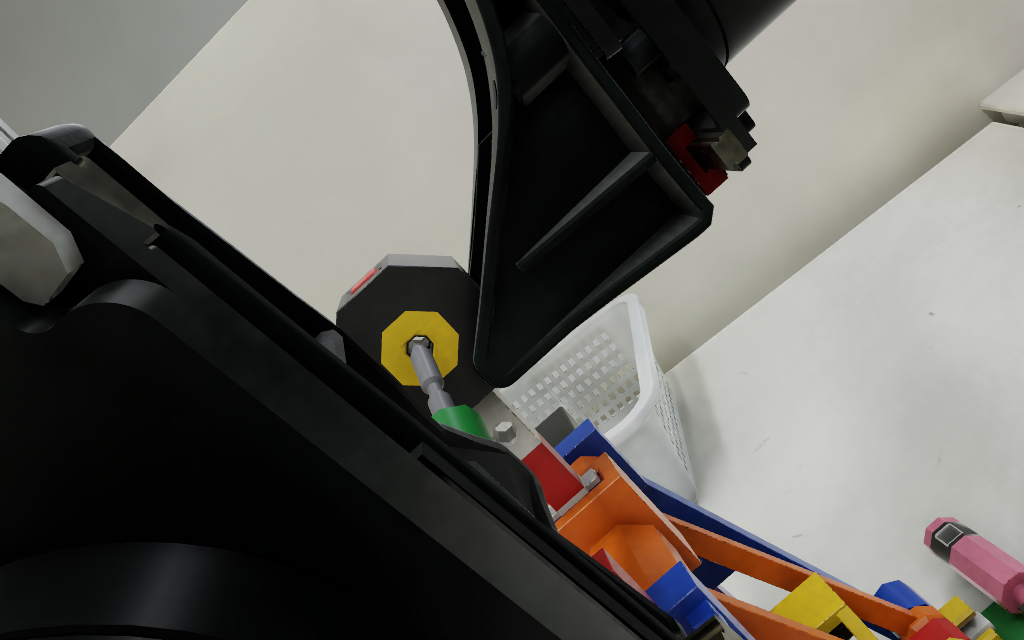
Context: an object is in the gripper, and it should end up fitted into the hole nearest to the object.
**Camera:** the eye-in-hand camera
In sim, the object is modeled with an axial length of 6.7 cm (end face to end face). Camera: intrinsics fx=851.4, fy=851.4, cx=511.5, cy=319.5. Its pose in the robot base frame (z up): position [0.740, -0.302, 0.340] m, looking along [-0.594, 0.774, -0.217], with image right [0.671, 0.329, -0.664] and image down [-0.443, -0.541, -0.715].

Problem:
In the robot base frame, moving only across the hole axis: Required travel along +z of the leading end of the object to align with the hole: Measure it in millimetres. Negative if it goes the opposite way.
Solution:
-3.7
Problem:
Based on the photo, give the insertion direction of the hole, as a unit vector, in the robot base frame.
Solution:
[-0.59, 0.81, 0.02]
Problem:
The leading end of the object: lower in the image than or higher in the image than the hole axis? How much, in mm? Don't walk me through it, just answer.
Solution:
Higher, 4.0 mm
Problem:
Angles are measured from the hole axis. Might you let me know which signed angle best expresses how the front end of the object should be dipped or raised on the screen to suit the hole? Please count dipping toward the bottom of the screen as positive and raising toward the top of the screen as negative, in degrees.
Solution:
+24.0°
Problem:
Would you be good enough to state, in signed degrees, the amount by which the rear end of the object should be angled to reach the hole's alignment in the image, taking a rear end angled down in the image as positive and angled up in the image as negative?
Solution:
-24.0°
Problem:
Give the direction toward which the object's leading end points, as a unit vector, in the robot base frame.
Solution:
[-0.42, 0.78, 0.46]
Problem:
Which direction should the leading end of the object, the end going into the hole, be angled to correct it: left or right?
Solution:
right
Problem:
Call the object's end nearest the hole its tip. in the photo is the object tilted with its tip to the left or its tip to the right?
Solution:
left
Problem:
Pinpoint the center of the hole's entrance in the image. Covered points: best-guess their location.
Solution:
[420, 348]
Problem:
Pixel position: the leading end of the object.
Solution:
[417, 347]
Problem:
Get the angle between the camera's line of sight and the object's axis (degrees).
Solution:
39.5 deg
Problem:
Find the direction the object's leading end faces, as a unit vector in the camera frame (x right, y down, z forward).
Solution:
[-0.33, -0.56, 0.76]
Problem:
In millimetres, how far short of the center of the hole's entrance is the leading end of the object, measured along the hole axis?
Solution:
Can't tell exactly from nearly end-on: roughly 0 to 25 mm. A look from the side would help.
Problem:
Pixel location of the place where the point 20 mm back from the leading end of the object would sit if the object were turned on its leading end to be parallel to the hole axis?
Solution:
[420, 365]
